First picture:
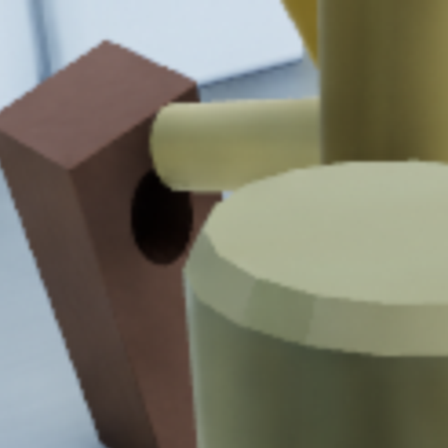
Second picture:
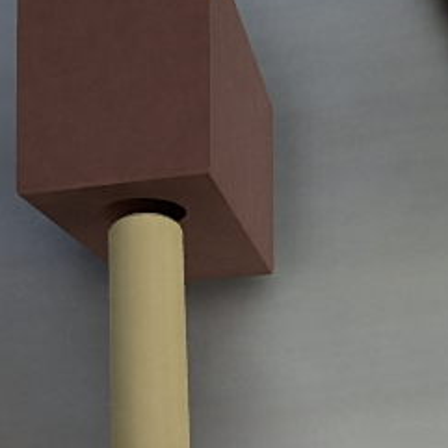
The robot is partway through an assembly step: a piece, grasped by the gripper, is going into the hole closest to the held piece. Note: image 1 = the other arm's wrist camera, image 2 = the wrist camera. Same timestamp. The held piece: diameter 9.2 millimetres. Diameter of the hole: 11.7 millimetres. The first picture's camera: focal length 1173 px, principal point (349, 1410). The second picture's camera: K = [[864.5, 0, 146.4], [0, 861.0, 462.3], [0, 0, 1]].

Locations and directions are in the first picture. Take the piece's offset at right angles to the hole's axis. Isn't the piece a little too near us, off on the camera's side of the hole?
Yes

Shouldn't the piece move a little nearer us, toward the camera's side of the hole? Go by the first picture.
No

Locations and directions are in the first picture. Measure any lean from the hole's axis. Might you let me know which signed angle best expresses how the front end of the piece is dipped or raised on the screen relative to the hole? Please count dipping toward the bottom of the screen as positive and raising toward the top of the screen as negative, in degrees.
+10°

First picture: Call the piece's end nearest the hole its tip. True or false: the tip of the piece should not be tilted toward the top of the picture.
False

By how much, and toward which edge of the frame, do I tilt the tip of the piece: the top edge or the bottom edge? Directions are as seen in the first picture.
10° toward the top edge

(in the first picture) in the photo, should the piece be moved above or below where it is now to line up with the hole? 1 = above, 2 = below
2

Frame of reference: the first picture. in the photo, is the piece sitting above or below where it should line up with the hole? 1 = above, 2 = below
1

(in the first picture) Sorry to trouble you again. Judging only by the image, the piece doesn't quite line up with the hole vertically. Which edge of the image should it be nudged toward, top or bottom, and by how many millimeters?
Bottom, 8.1 mm

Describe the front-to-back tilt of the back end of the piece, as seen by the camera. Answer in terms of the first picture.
Leaning toward the camera

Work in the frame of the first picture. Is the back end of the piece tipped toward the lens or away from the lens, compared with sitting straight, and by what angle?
Toward the lens, 3°

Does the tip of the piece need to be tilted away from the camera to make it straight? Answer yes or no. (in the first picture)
no
